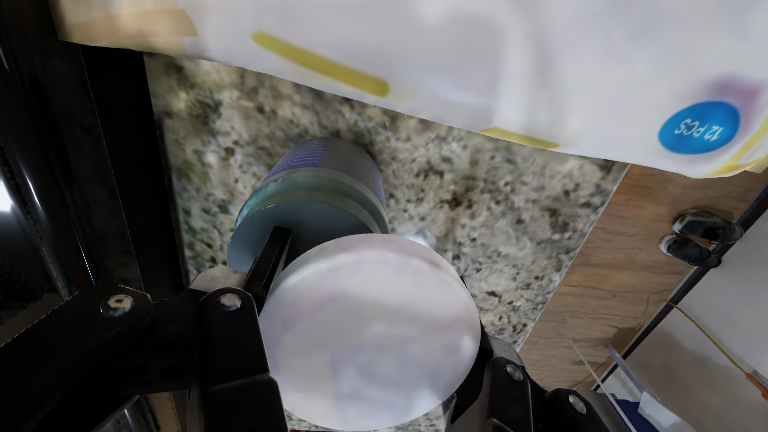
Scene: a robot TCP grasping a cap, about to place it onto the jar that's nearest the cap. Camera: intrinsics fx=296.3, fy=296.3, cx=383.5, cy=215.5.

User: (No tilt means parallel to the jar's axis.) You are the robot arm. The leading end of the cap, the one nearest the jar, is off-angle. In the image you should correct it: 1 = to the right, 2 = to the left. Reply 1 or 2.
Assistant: 1

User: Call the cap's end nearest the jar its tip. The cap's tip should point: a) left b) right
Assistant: b

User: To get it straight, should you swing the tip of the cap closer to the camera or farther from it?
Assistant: closer

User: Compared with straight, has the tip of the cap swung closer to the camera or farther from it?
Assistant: farther

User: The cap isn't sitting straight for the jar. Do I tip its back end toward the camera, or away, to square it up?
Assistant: Away

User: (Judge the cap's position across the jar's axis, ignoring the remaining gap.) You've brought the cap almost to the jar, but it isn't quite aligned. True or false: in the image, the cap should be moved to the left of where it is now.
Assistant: True

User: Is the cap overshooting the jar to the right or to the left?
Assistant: right

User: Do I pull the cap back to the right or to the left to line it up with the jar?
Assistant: left

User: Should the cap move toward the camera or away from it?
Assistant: toward

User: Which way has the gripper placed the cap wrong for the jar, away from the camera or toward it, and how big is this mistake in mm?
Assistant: Away from the camera, 1.6 mm.
